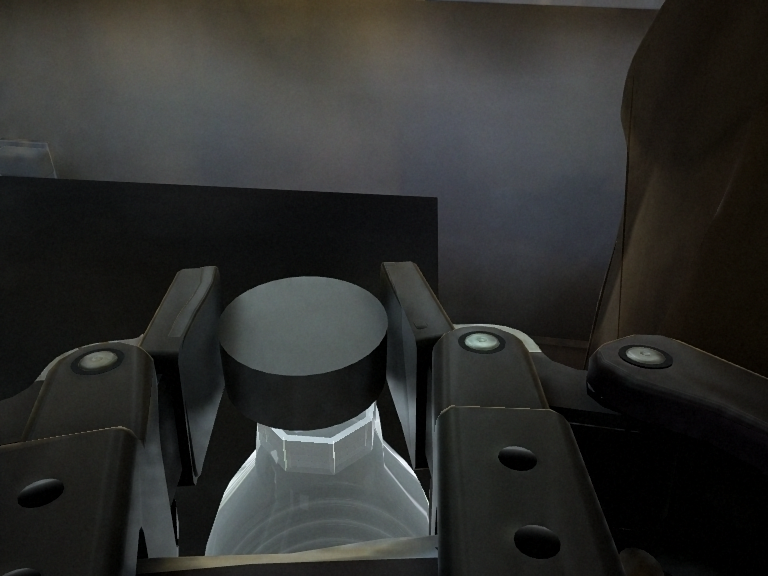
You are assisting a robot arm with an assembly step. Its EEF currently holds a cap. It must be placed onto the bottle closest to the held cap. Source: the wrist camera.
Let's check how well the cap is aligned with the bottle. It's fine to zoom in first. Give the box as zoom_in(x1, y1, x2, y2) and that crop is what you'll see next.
zoom_in(120, 260, 420, 560)
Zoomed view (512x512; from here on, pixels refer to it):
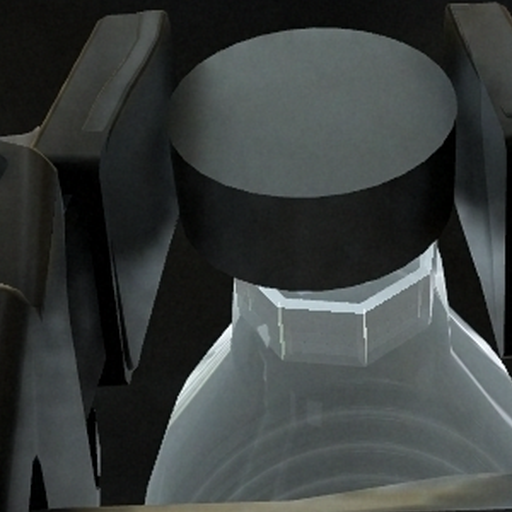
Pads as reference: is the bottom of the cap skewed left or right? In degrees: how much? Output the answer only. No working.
0°
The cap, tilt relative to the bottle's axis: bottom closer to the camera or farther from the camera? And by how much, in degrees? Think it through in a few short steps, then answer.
Bottom at [318, 192]
10 mm back along its center line: [314, 118]
If it were straight, that would be at [314, 119]
The difference has a component of 1.0 px farther from the camera
At about 5.84 px/mm, that's 1.0 / 5.84 = 0.2 mm
Its top leans asin(0.2 / 10) = 1° that way, so its bottom points closer to the camera
Final answer: closer, 1°
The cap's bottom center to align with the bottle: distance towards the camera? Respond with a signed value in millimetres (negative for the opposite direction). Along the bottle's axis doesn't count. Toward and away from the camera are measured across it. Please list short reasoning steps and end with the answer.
Bottom at [318, 192], bottle at [337, 237]
Gap along the axis ≈ 11.0 mm
Pushed straight on, it lands at [323, 265]
Its miss has a component of 27.1 px closer to the camera
Scale that way ≈ 6.08 px/mm
Offset = 27.1 / 6.08 = 4.5 mm
Final answer: -4.5
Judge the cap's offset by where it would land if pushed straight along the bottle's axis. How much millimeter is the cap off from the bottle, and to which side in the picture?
1.8 mm to the left
